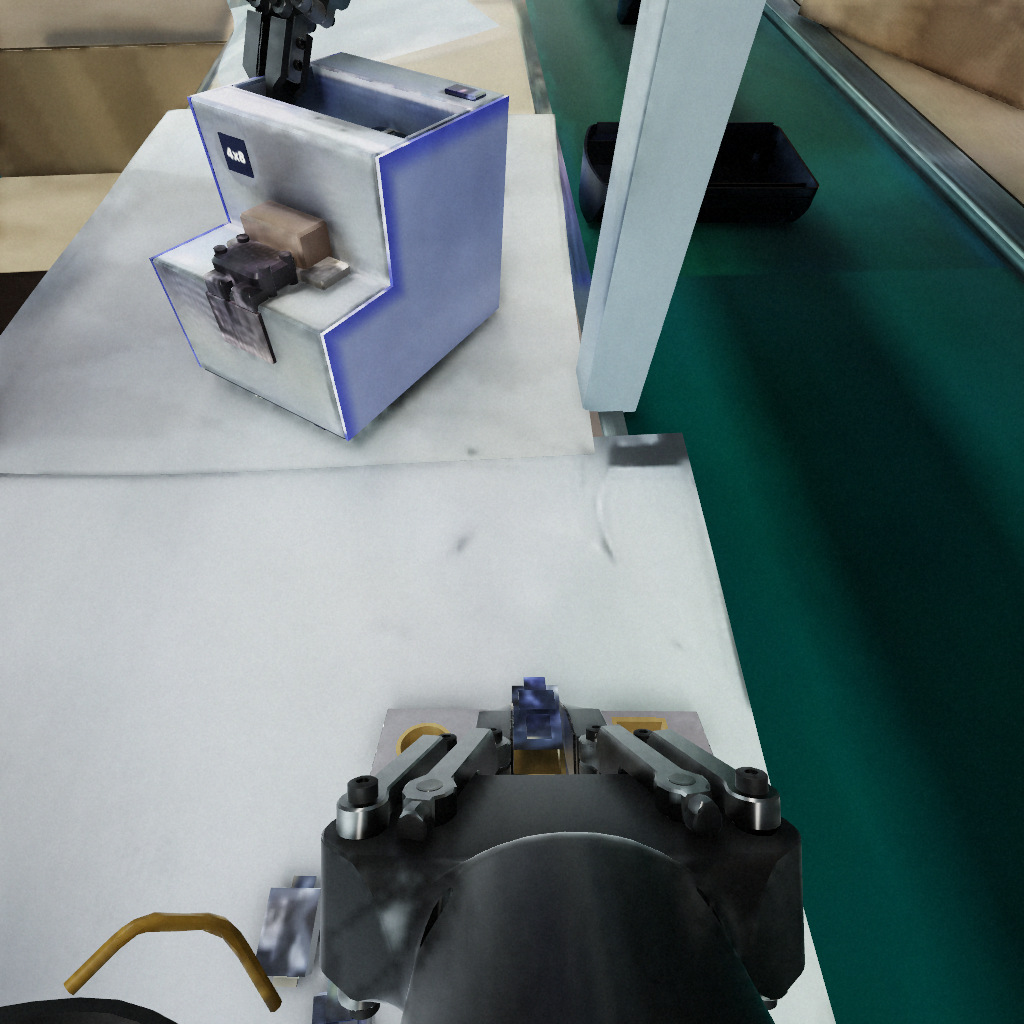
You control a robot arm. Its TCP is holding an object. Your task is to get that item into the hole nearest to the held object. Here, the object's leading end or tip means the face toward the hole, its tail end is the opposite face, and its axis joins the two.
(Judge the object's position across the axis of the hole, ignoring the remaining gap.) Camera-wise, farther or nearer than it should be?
Nearer
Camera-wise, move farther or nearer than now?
Farther
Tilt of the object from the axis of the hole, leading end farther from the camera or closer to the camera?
Closer
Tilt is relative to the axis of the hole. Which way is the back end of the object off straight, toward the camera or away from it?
Away from the camera, by 5°.
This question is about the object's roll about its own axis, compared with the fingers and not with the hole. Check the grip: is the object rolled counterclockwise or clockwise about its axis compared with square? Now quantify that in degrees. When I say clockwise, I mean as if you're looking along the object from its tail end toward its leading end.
1 degree counterclockwise
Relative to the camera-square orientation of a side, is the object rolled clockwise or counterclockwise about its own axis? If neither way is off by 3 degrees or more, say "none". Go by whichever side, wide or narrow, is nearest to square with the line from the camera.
Counterclockwise
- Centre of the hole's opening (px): (535, 745)
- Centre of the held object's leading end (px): (535, 724)
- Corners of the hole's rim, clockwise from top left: (511, 720), (556, 720), (561, 774), (510, 773)
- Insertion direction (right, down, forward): [-0.01, 0.90, 0.44]
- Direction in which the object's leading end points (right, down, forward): [-0.01, 0.93, 0.36]
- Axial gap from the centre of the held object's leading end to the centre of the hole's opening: 14 mm
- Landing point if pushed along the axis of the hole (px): (535, 750)
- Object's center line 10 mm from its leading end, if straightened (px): (536, 706)
